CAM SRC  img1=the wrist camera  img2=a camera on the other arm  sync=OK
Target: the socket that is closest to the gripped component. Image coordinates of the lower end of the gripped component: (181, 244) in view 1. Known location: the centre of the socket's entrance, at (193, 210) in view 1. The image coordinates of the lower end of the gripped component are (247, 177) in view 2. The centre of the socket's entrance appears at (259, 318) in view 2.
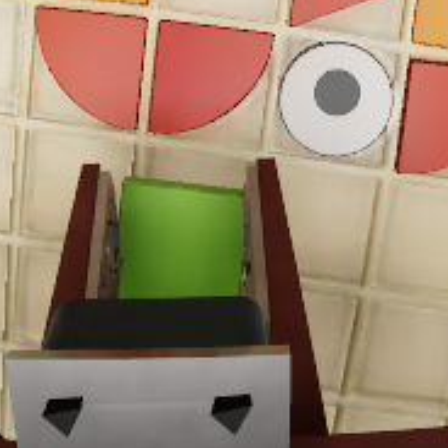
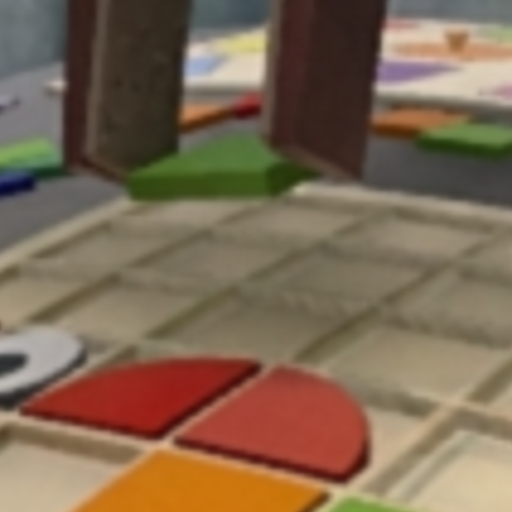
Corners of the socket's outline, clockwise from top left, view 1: (144, 146), (257, 162), (241, 273), (131, 256)
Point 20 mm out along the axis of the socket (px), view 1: (184, 236)
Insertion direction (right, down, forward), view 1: [0.12, -0.19, 0.98]
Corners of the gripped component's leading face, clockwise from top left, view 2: (127, 202), (229, 160), (365, 158), (270, 198)
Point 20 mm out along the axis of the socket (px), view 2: (249, 207)
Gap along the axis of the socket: 25 mm
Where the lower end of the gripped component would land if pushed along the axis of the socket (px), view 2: (260, 318)
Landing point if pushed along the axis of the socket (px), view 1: (193, 211)
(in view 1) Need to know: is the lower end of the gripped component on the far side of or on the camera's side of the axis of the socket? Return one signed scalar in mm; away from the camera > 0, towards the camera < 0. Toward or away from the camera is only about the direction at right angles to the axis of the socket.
0
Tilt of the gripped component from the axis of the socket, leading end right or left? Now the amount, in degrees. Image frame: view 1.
4° left
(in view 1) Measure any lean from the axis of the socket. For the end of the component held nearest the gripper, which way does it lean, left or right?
right
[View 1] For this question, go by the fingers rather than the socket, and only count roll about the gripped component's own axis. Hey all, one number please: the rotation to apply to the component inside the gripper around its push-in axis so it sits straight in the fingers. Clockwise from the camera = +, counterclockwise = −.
-9°
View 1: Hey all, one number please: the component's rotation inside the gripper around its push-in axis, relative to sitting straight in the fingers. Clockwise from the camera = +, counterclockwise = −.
9°
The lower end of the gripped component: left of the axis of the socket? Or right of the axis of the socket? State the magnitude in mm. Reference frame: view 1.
0 mm
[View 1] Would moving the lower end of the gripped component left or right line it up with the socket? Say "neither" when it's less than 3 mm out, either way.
neither
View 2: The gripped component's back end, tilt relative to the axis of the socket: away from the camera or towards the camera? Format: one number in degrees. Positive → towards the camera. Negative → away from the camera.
-2
